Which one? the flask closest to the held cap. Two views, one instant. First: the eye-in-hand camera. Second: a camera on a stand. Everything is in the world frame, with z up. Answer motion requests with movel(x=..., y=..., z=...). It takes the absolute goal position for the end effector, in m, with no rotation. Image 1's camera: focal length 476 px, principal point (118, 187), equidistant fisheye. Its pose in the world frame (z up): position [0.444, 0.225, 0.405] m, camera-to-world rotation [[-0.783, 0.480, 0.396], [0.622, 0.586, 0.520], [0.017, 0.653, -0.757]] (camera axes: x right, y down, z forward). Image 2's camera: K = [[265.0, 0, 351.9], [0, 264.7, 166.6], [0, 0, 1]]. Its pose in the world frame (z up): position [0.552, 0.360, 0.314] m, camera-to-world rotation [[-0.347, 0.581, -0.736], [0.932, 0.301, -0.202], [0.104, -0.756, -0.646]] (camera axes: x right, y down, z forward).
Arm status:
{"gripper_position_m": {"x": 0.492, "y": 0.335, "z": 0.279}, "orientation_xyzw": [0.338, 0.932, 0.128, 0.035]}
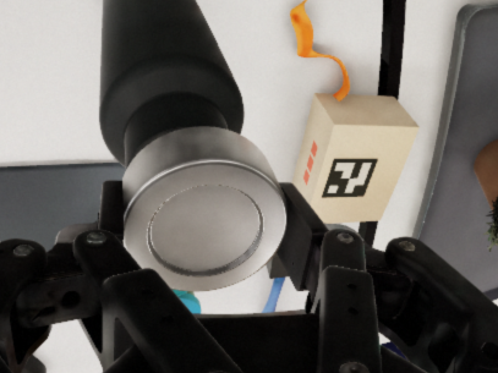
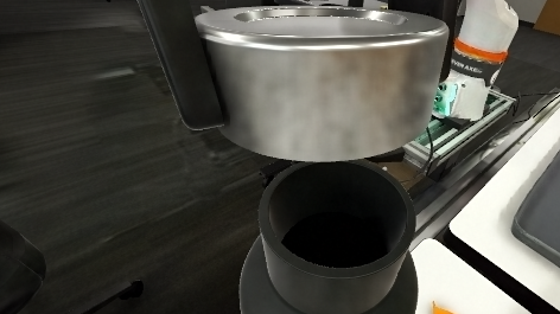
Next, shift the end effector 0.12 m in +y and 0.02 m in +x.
movel(x=0.512, y=0.455, z=0.279)

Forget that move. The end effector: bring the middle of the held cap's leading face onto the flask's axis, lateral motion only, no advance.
movel(x=0.501, y=0.345, z=0.279)
